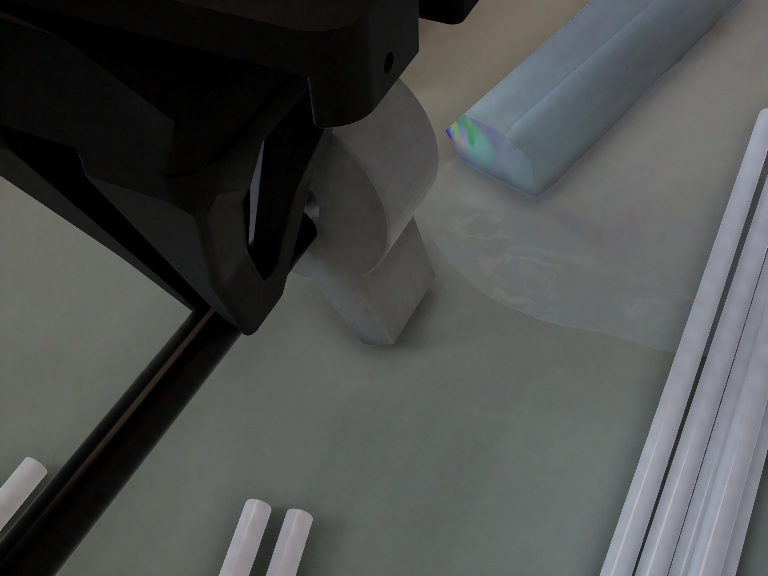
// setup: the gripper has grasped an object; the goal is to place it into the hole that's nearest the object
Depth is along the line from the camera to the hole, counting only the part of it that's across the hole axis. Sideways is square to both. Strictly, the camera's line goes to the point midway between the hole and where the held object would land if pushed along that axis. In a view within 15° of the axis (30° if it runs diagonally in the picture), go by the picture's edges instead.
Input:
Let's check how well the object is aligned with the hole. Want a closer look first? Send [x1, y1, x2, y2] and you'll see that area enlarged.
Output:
[160, 160, 400, 400]
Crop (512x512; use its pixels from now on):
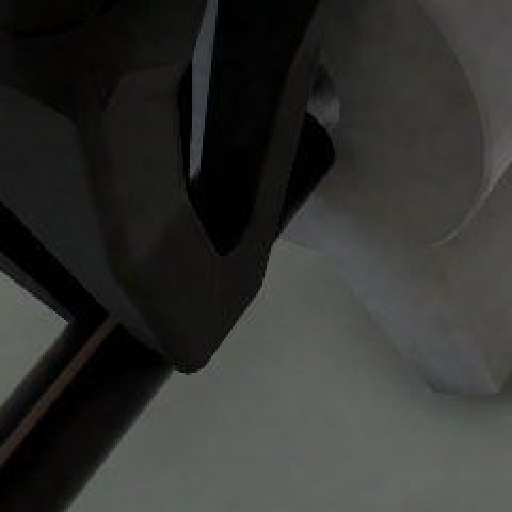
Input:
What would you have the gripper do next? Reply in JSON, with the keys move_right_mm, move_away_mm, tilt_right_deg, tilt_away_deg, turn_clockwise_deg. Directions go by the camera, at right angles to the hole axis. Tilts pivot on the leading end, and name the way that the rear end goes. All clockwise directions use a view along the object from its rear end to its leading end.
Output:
{"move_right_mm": -5.2, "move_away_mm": -5.7, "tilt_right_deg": 0, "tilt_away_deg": 1, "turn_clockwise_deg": 0}
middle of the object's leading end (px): [290, 138]
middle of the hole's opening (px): [274, 82]
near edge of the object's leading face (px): [310, 113]
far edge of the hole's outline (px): [246, 117]
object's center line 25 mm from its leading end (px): [170, 287]
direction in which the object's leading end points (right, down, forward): [0.44, -0.66, 0.61]
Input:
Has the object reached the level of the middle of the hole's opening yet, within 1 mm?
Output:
yes
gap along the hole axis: 0.3 mm
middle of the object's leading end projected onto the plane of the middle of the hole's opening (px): [291, 137]
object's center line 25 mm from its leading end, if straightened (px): [169, 289]
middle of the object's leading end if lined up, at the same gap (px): [272, 83]
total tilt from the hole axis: 0.9°
